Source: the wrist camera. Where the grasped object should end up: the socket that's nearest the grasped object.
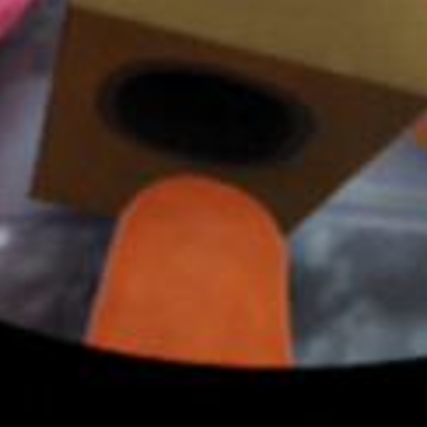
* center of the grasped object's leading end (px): [201, 185]
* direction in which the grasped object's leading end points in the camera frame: [0.09, -0.78, 0.62]
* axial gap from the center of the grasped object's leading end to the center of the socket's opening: 7.6 mm
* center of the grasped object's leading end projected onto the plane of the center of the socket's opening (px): [205, 142]
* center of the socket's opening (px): [203, 119]

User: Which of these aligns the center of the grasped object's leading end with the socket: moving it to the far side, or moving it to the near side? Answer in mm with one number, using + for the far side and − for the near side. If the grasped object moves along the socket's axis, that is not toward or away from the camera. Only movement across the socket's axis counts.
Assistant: -7.0

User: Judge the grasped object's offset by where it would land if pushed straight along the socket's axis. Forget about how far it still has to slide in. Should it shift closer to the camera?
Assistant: Yes
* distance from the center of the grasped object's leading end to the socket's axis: 7.1 mm
